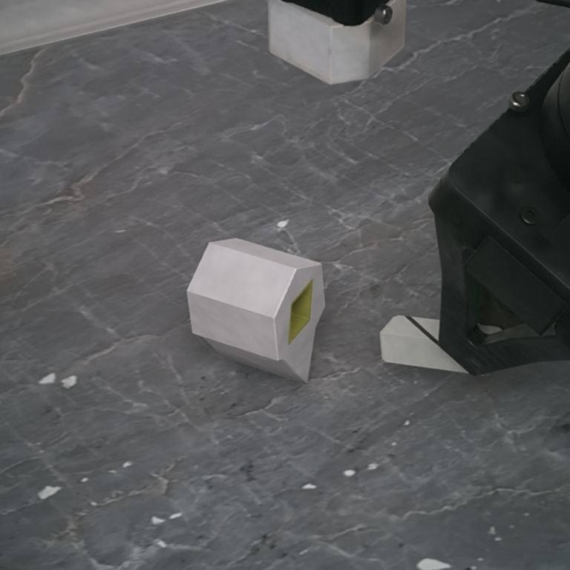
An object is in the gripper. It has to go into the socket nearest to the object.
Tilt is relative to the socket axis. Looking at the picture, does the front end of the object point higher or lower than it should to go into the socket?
lower

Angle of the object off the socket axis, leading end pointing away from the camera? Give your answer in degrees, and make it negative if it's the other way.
+10

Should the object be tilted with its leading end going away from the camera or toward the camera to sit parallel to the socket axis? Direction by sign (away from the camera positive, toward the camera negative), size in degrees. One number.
-10

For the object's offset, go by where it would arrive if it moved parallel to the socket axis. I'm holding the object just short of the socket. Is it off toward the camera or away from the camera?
It's off away from the camera.
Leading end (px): [387, 337]
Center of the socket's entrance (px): [300, 311]
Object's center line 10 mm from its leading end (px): [414, 341]
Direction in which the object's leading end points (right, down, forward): [-0.81, -0.09, 0.58]
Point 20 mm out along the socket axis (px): [355, 329]
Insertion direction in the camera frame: [-0.86, -0.26, 0.43]
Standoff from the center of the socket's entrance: 28.3 mm
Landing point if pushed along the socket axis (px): [308, 313]
